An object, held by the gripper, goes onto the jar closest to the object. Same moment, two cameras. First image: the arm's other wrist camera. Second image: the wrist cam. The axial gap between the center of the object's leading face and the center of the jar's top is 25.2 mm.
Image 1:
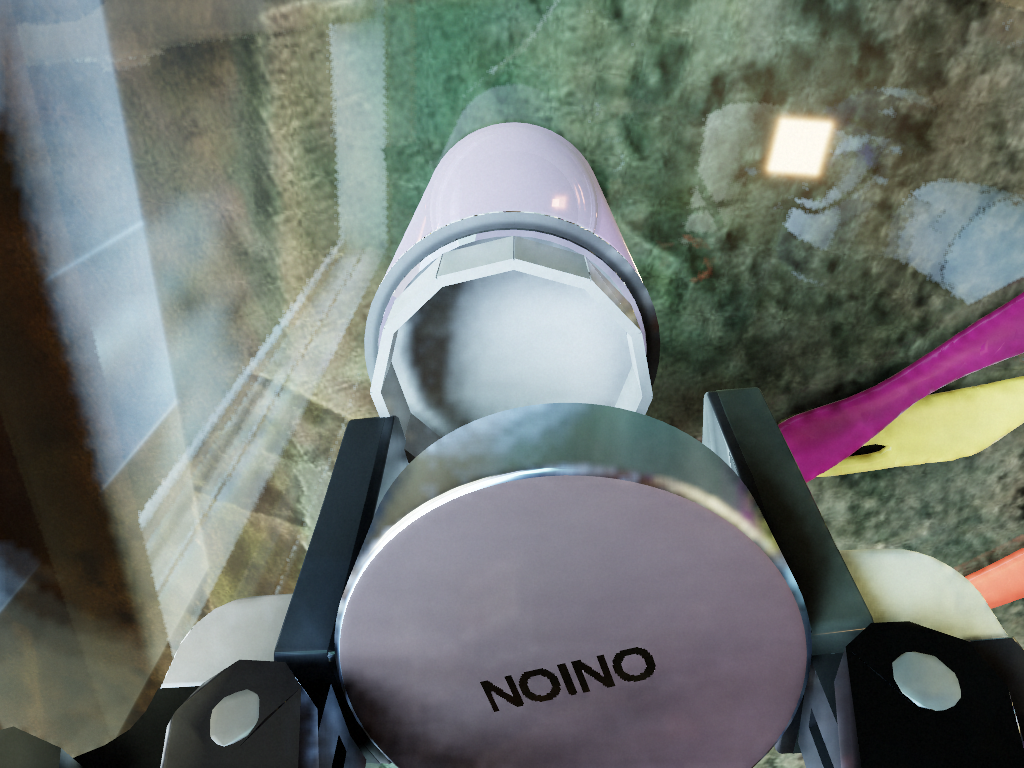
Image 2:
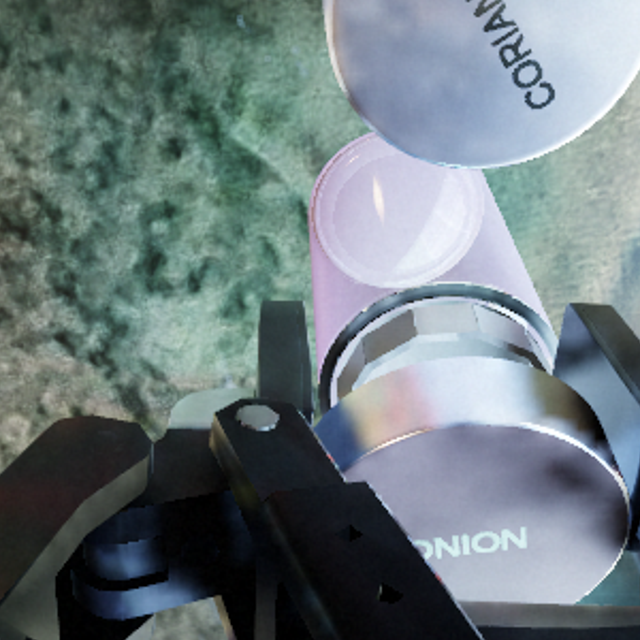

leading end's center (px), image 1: (565,584)
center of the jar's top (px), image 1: (512,394)
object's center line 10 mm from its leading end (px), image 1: (567,654)
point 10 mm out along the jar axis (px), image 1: (511,436)
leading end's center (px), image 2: (449,475)
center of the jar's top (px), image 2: (449,426)
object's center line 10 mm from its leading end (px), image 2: (461,528)
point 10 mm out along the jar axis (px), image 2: (458,463)
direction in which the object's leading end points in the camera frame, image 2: [0.02, -0.61, 0.79]
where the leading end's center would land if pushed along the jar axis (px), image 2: (427,377)
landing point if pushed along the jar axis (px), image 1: (553,450)
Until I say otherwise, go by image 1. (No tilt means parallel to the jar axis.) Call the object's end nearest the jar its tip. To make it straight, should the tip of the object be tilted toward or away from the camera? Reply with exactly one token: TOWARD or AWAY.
TOWARD
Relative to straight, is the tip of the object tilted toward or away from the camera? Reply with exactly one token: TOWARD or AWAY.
AWAY
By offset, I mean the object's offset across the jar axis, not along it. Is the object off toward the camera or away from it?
away
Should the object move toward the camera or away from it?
toward
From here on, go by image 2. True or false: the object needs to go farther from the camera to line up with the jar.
True
